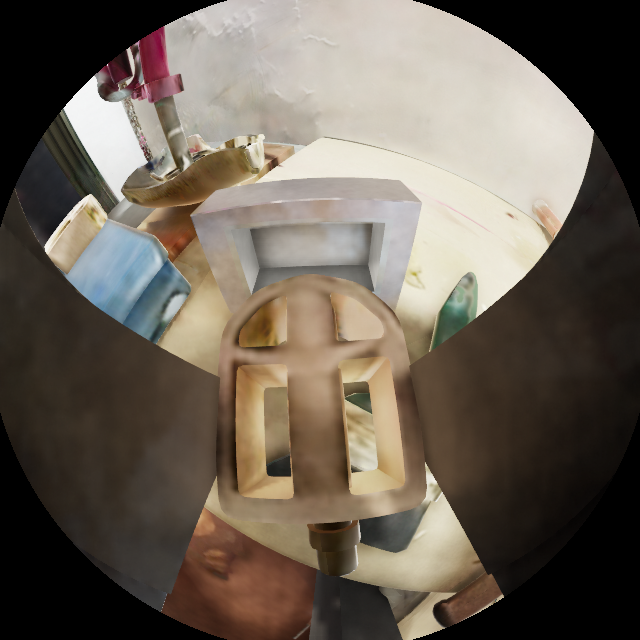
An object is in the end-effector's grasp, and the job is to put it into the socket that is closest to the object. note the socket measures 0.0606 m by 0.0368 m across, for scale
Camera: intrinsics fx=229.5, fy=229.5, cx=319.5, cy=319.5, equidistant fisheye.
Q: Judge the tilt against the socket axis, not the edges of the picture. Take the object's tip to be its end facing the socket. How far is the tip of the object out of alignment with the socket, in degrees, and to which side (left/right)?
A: 5.1 degrees, left

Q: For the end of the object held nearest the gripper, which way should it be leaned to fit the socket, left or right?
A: left

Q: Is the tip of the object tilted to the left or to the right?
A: The tip is tilted to the left.

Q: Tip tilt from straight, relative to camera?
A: 11.6° toward the camera.

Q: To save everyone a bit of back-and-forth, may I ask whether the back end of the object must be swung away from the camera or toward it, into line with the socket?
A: Toward

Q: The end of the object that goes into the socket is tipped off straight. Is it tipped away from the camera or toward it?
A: toward

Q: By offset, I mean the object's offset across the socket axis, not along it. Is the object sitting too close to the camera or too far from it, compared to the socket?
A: Too far

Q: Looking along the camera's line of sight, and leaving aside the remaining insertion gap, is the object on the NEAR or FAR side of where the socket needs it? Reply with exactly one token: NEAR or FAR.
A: FAR

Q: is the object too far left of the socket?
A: no

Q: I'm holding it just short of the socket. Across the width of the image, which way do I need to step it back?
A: To the left.

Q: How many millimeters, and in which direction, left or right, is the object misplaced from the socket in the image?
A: 1 mm, right
